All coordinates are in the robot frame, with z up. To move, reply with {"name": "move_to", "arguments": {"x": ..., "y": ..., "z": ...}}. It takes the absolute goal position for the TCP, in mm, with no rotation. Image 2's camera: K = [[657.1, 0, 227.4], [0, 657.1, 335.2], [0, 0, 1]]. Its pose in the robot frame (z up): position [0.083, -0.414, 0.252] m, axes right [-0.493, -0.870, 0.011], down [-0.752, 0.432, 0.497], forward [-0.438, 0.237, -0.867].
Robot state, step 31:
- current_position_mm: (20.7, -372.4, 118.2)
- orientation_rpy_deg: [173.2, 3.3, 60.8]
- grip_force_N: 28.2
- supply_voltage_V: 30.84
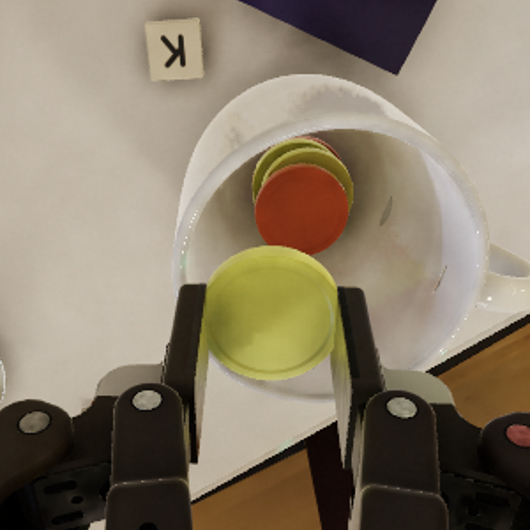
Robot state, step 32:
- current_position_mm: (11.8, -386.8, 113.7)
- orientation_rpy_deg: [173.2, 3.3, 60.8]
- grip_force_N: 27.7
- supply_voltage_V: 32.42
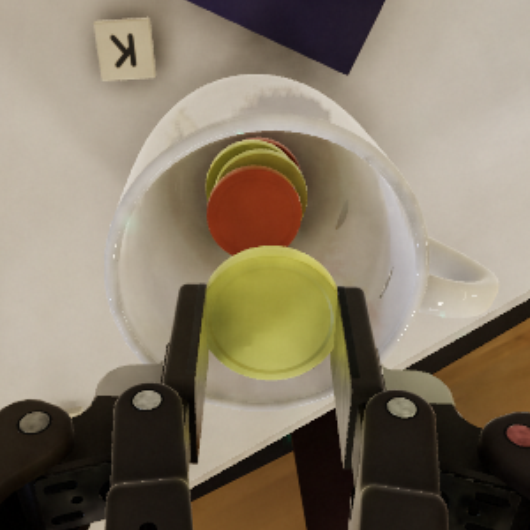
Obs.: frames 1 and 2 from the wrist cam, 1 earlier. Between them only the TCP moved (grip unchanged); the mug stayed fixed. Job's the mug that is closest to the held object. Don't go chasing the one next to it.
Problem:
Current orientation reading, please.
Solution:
[173.2, 3.3, 60.8]
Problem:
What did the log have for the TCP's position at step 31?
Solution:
(20.7, -372.4, 118.2)
